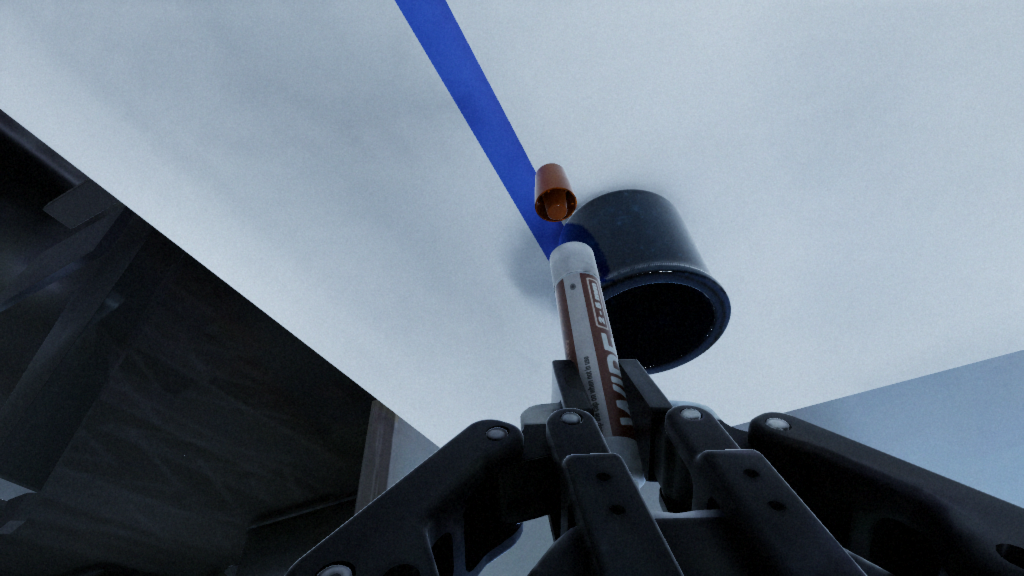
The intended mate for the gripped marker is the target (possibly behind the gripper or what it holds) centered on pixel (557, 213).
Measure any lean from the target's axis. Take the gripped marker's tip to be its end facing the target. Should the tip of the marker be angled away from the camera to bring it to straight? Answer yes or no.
yes
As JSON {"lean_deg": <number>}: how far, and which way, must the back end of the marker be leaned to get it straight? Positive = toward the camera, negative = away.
{"lean_deg": 2}
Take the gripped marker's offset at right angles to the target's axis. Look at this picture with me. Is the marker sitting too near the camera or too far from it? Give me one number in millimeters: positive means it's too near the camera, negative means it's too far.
-4 mm
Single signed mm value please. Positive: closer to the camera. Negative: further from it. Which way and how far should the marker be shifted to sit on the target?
4
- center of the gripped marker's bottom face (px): [571, 257]
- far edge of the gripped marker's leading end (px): [574, 272]
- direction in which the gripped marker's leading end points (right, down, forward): [-0.06, -0.74, 0.67]
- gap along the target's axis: 25 mm
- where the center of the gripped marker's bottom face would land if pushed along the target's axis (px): [563, 218]
